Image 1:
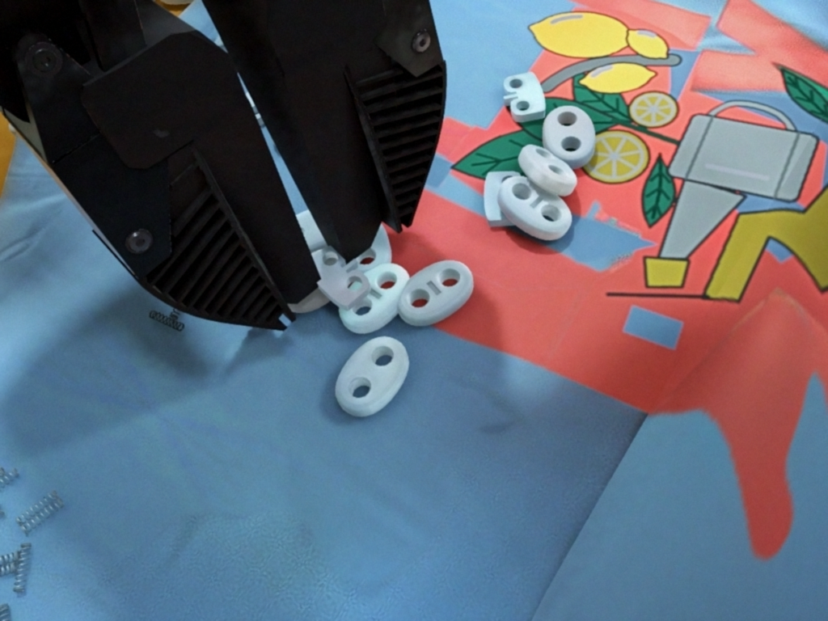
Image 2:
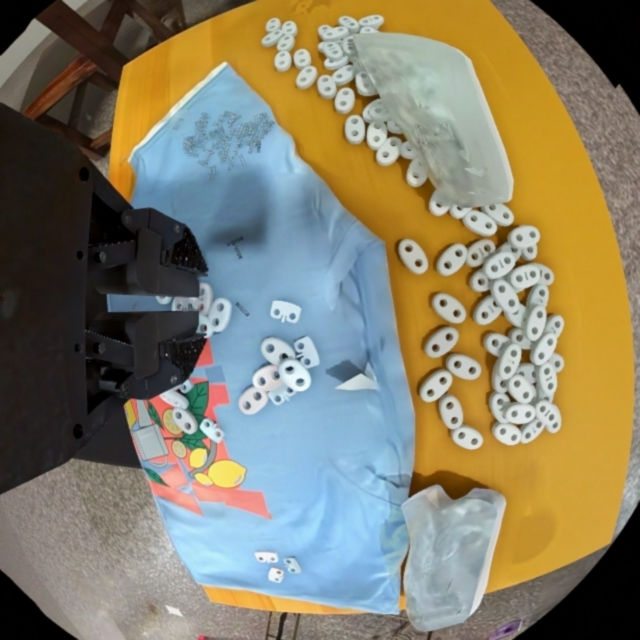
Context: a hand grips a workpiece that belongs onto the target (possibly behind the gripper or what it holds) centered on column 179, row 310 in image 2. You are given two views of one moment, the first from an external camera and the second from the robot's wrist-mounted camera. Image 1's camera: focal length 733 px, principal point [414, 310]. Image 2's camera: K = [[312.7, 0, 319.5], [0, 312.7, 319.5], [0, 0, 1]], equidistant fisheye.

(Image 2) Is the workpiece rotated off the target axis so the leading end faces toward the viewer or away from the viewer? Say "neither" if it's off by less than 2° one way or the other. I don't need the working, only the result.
toward
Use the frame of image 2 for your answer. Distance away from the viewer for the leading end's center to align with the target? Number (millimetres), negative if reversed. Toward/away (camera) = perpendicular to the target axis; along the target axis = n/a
8.6
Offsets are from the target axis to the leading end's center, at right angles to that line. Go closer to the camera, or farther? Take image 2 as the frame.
Farther.
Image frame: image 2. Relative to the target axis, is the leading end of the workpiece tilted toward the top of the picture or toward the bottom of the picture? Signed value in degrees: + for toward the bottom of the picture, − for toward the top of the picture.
-1.1
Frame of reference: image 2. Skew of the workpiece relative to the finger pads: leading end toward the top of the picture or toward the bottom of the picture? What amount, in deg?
Hard to tell from this view: somewhere between 8.0° up and 41.0° down. A closer look or another angle would help.
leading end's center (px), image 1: [340, 278]
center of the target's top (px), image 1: [374, 293]
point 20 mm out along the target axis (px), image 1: [359, 250]
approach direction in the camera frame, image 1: [0.13, 0.50, 0.85]
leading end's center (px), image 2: [187, 304]
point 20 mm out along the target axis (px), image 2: [161, 310]
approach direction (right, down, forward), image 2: [0.18, -0.01, 0.98]
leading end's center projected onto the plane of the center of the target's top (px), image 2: [189, 304]
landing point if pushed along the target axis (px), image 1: [342, 284]
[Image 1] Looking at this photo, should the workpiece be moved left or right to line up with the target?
It should be moved right.
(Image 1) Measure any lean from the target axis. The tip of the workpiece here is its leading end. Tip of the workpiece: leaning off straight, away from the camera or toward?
Away
